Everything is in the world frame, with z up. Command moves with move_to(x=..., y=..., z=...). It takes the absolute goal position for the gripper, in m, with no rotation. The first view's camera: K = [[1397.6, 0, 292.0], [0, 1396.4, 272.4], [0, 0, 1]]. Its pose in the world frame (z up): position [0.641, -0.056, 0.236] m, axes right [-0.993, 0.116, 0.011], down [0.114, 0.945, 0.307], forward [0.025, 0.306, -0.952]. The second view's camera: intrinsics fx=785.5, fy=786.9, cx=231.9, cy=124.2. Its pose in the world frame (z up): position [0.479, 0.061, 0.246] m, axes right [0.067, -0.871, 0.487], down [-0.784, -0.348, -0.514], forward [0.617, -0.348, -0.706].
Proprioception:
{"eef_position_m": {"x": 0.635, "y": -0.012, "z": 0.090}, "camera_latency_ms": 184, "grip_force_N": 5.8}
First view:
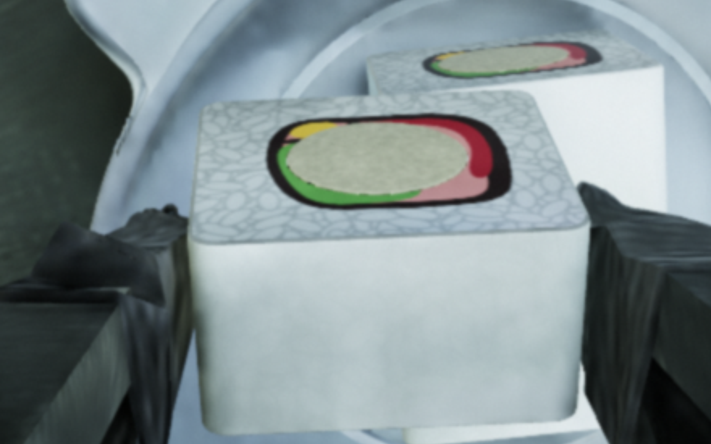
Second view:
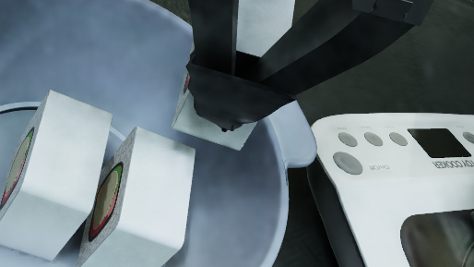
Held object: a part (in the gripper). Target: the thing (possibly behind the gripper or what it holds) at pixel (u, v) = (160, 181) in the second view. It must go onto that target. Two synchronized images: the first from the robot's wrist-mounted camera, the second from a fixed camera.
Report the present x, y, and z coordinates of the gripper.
{"x": 0.635, "y": -0.012, "z": 0.090}

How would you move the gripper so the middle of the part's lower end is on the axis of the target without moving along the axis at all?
move_to(x=0.613, y=-0.013, z=0.090)
